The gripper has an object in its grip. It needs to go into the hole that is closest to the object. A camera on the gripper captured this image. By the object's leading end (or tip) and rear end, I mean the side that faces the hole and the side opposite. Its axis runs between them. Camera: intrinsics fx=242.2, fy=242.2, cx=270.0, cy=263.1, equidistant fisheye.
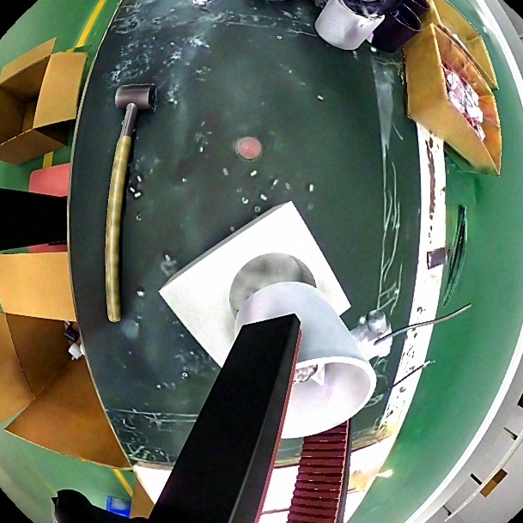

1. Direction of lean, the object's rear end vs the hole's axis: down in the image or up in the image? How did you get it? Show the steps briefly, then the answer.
Leading end at x=284, y=325
50 mm back along its center line: x=307, y=397
If it were straight, that would be at x=318, y=374
The difference has a component of 24.1 px down in the image
At about 1.94 px/mm, that's 24.1 / 1.94 = 12.4 mm
Its rear end leans asin(12.4 / 50) = 14° that way, so its leading end points up in the image
Answer: Down
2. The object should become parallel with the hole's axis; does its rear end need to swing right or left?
Right
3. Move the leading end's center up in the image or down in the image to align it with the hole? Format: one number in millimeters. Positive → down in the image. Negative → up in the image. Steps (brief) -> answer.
Leading end at x=284, y=325, hole at x=274, y=297
Gap along the axis ≈ 22.3 mm
Pushed straight in, it lands at x=276, y=311
Its miss has a component of 14.7 px down in the image
Scale that way ≈ 1.48 px/mm
Offset = 14.7 / 1.48 = 9.9 mm
Answer: -9.9
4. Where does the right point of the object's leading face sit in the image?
x=331, y=321
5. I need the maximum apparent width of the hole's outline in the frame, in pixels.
90 px
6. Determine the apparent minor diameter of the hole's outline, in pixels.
83 px
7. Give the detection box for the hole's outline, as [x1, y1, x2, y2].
[229, 252, 316, 338]
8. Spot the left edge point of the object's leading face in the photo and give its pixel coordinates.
x=234, y=327
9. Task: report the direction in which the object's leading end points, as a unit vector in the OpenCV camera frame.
[-0.14, -0.39, 0.91]
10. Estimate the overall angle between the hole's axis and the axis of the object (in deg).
15°
